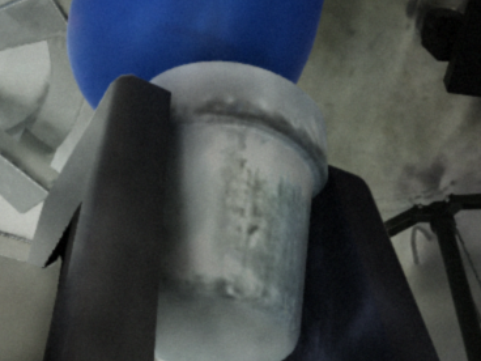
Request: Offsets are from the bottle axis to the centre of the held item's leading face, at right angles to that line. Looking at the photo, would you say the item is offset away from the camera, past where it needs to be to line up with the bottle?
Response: Yes
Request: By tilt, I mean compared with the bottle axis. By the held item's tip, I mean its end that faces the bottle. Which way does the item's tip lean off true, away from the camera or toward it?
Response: Toward
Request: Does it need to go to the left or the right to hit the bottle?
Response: left
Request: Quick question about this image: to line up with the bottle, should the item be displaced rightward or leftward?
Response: It should be displaced leftward.
